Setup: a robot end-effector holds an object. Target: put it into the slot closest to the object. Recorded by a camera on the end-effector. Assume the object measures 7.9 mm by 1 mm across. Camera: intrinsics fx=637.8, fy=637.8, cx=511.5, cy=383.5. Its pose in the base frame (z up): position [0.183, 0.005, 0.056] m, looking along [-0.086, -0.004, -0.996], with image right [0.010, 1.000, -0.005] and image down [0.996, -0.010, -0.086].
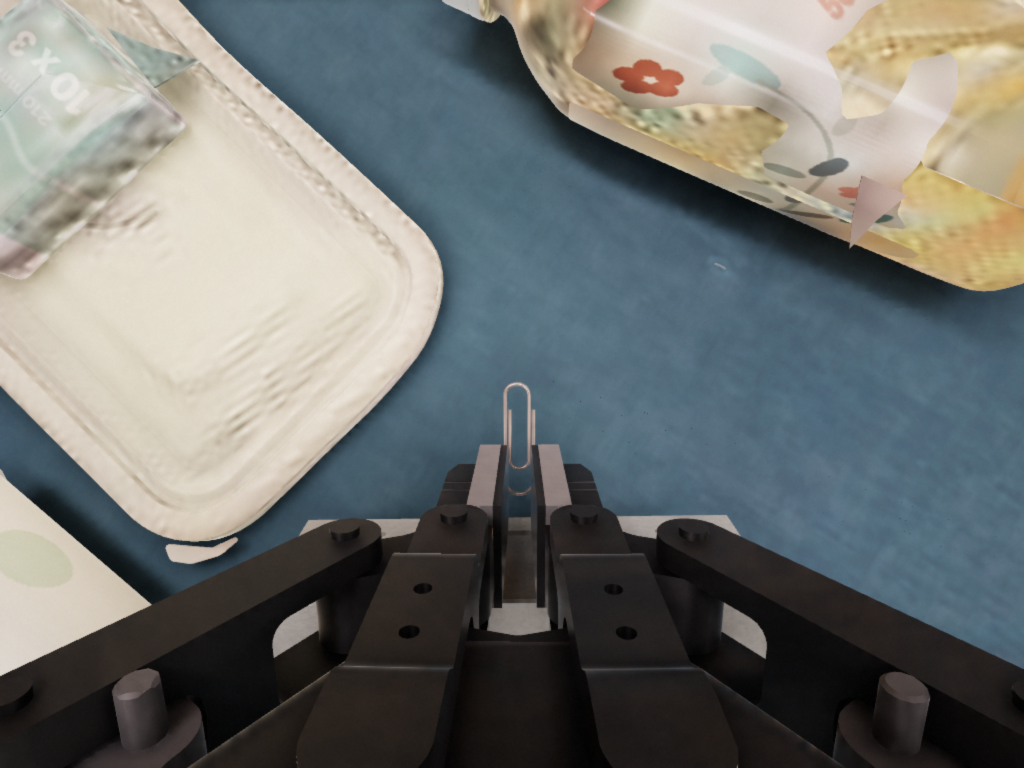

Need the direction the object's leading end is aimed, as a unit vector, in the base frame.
[0.97, 0.00, -0.22]
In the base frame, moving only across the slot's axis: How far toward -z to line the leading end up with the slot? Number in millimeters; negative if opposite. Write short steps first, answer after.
Move to the right ≈ -1.7 mm, along [0.00, 1.00, 0.00]
Move away from the viewer ≈ -1.6 mm, along [-0.37, 0.00, -0.93]
z: -1.7 × 0.0 + -1.6 × -0.93 = 1.5 mm
Answer: -1.5
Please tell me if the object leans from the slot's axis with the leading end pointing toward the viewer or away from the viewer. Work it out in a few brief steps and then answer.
If it were straight, the object would be seen about 64° from end-on
It's seen about 72° from end-on
Its tail end leans 72 - 64 = 8° away from the viewer, so its leading end points toward the viewer
Answer: toward
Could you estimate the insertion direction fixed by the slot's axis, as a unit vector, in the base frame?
[0.93, 0.00, -0.37]
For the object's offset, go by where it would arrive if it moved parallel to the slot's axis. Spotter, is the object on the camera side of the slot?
No
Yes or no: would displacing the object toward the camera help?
Yes
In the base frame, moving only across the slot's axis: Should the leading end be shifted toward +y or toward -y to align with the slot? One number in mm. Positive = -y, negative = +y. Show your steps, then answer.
Move to the right ≈ -1.7 mm, along [0.00, 1.00, 0.00]
Move away from the viewer ≈ -1.6 mm, along [-0.37, 0.00, -0.93]
y: -1.7 × 1.0 + -1.6 × 0.0 = -1.7 mm
Answer: 1.7
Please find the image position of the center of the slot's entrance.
(513, 533)
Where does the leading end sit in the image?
(519, 495)
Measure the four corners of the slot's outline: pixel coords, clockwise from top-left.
(494, 530), (531, 530), (531, 535), (494, 535)
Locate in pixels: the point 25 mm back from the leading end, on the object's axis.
(519, 396)
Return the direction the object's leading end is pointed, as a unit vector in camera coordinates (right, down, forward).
[0.01, 0.99, 0.14]
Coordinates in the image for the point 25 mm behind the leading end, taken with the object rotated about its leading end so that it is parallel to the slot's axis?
(518, 400)
